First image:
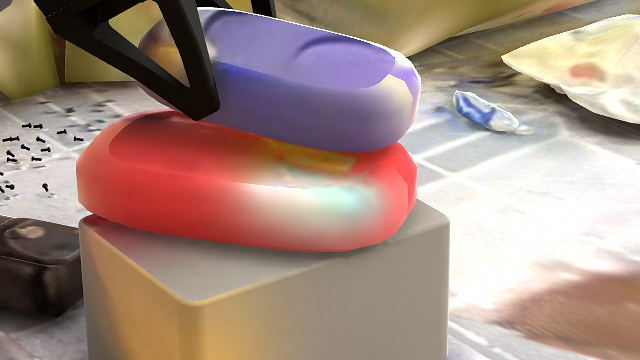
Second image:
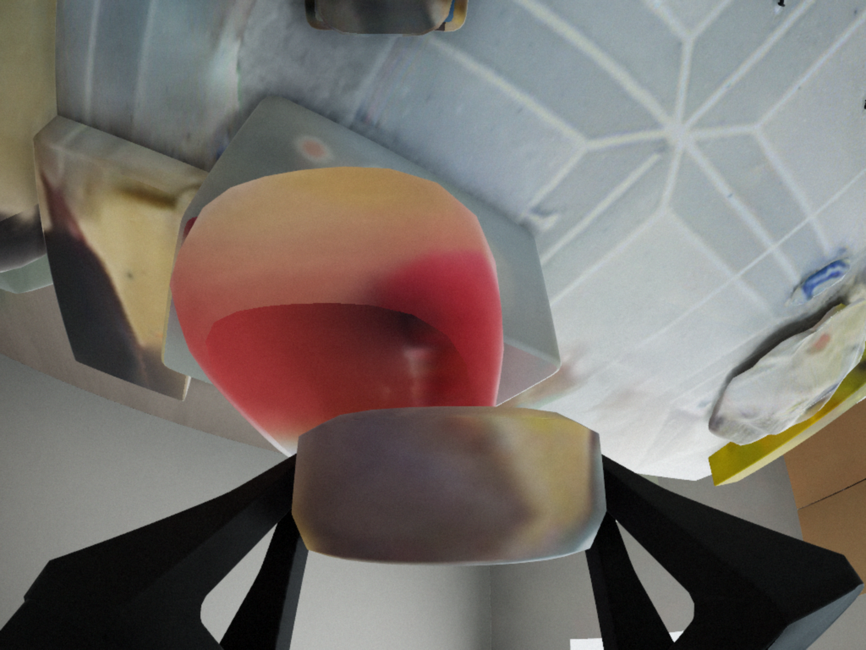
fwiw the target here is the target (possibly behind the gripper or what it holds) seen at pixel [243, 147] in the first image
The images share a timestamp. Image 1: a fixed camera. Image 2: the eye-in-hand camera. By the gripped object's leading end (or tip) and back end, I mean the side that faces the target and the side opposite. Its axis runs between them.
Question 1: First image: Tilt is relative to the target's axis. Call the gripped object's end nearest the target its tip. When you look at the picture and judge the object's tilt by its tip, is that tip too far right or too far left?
The tip is too far left.

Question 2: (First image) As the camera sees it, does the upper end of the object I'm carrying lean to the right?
Yes

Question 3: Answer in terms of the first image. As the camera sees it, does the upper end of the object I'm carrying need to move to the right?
No

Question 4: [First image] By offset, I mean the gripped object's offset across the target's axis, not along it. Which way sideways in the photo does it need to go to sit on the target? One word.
left

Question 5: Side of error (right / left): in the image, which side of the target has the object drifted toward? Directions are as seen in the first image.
Right

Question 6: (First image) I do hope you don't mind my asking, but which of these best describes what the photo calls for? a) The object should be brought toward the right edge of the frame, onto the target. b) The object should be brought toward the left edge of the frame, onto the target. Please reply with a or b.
b

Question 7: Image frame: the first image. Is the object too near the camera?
No

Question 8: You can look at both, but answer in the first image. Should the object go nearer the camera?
Yes

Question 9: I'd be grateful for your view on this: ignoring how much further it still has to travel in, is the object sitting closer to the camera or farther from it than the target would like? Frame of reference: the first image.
farther

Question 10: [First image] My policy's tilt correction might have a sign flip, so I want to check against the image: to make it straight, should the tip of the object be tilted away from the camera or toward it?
The tip should be tilted toward the camera.

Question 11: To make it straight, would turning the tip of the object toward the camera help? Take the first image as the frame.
Yes
